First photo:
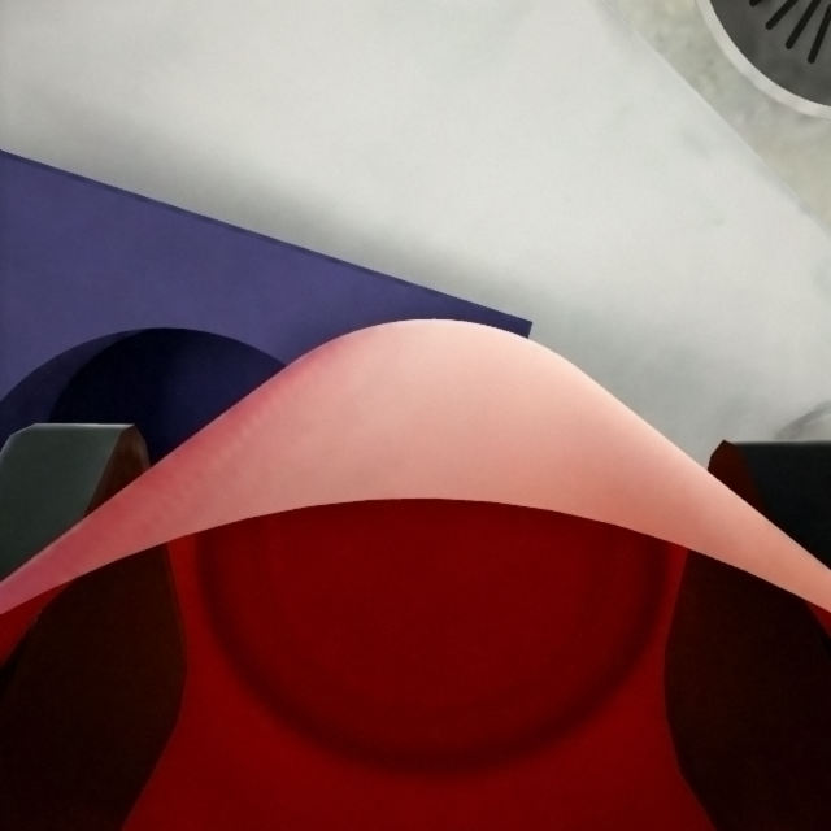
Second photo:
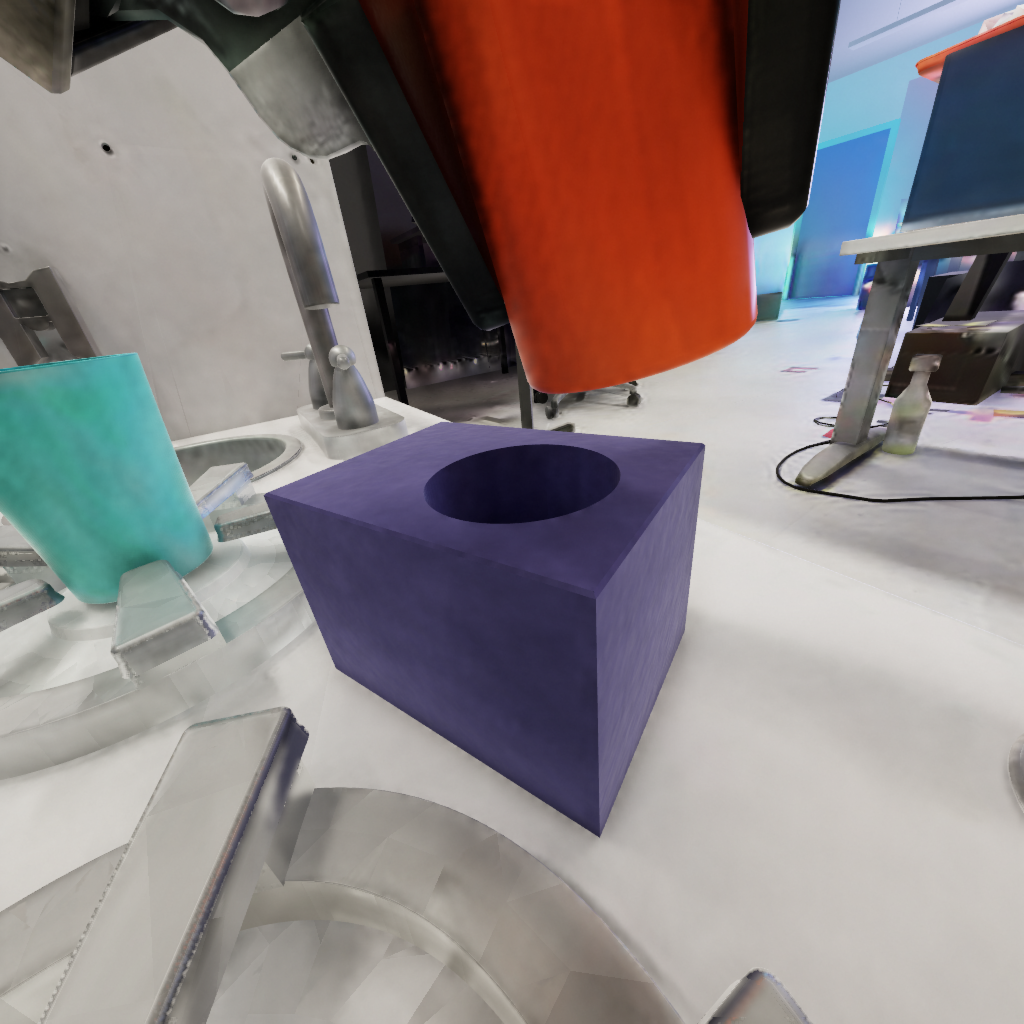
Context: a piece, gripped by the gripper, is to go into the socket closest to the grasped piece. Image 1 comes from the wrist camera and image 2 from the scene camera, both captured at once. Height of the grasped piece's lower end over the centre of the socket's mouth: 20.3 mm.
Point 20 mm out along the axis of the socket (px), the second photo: (509,368)
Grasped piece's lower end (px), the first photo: (431,551)
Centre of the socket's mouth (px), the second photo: (520,476)
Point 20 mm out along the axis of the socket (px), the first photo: (150,594)
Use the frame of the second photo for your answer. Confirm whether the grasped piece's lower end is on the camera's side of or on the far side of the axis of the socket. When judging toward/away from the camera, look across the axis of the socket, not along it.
Camera's side
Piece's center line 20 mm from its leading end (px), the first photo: (429,663)
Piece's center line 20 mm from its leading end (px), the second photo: (606,212)
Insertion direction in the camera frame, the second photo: [0.11, 0.88, 0.45]
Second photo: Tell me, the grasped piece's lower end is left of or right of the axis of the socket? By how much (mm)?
20 mm right
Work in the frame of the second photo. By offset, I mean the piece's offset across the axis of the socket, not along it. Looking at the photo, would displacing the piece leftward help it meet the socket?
Yes
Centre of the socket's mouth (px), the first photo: (169,533)
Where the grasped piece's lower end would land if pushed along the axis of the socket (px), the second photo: (630,472)
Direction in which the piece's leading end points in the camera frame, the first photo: [0.02, -0.17, 0.99]
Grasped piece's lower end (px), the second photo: (633,356)
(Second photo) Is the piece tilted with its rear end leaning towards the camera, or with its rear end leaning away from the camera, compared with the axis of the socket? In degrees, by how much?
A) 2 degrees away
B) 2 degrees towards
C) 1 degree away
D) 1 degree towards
B
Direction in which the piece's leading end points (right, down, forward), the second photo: [0.31, 0.84, 0.44]
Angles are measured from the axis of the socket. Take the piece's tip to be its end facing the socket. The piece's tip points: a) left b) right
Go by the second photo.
b
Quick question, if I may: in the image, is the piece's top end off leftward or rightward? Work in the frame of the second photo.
It is off 12° leftward.
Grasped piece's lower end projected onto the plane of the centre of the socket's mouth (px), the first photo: (388,500)
